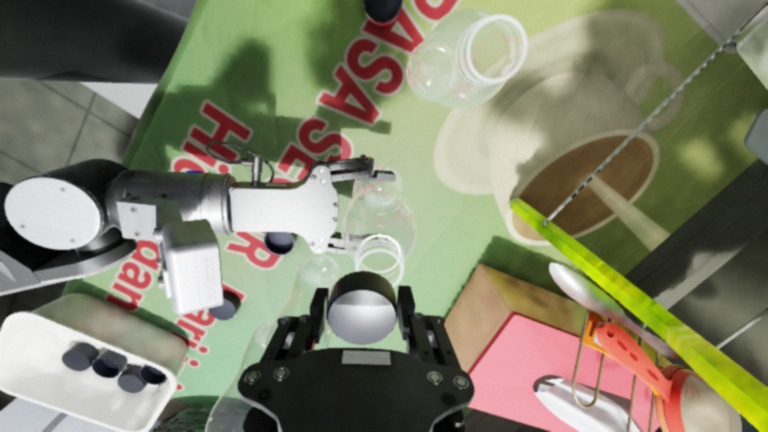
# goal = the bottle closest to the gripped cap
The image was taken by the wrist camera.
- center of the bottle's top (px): (379, 271)
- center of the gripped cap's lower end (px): (363, 299)
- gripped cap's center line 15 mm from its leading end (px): (362, 315)
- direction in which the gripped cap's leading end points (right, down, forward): [-0.03, -0.37, 0.93]
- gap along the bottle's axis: 23.9 mm
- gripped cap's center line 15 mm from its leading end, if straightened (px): (362, 315)
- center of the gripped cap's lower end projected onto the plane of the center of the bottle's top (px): (364, 278)
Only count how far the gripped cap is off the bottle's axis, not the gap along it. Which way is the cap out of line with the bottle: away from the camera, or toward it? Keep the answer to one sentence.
It is out of line away from the camera.
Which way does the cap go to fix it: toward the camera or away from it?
Toward the camera, 5.4 mm.
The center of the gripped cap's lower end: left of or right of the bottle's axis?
left
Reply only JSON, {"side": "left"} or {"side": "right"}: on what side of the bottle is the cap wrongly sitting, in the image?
{"side": "left"}
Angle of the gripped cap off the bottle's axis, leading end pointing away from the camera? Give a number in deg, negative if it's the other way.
-1
